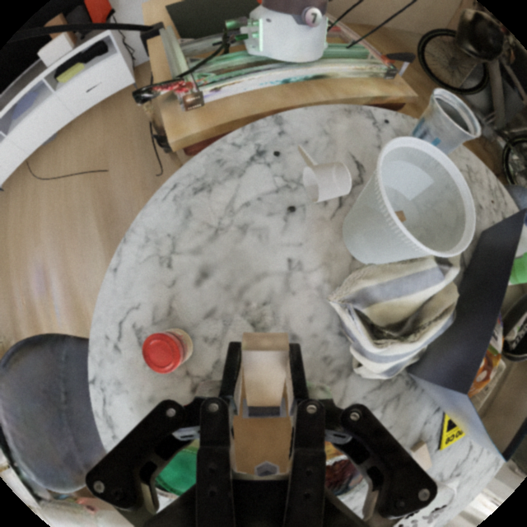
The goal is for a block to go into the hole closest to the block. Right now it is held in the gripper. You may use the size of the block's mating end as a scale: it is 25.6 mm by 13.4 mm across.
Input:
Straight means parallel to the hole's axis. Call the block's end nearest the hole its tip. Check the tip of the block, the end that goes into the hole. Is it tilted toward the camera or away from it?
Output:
Away from it
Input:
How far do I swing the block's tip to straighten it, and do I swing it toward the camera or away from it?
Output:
8°, toward the camera
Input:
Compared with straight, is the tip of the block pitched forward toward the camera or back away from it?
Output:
The tip is pitched back away from the camera.
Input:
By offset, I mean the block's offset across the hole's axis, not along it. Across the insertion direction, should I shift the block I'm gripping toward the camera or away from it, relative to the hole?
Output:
I should shift it toward the camera.
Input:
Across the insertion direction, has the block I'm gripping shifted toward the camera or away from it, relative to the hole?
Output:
It has shifted away from the camera.
